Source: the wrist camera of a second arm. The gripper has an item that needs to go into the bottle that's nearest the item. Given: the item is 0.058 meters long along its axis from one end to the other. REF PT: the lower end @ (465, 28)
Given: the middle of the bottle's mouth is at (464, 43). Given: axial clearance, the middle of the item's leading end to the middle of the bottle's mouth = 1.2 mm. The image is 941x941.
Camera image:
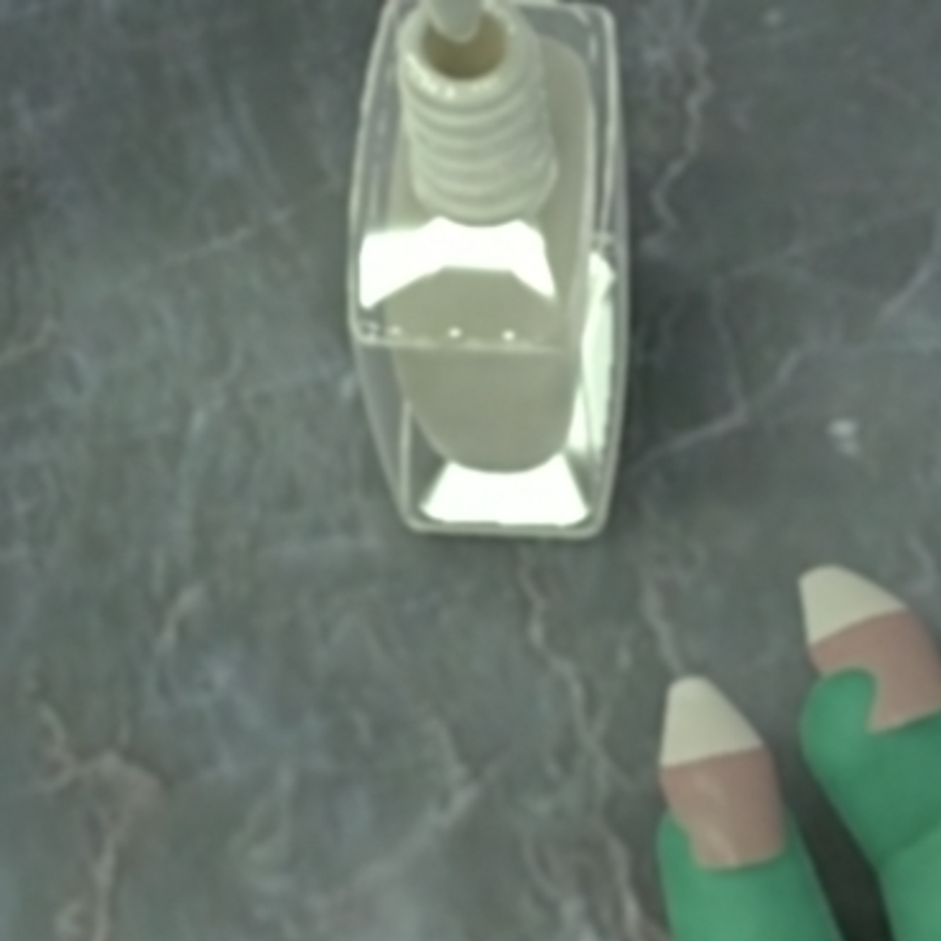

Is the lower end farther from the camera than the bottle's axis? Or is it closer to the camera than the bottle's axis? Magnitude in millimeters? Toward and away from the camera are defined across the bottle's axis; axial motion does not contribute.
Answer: 0.3 mm farther
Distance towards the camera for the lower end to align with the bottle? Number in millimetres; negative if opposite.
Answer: 0.3
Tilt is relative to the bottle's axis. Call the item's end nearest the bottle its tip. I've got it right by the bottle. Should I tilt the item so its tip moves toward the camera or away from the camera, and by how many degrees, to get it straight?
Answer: Tip toward the camera, 7.2°
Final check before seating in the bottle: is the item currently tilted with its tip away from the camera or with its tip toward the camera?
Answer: It is tilted with its tip 7.2° away from the camera.
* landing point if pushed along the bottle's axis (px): (467, 39)
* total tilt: 9.0 degrees
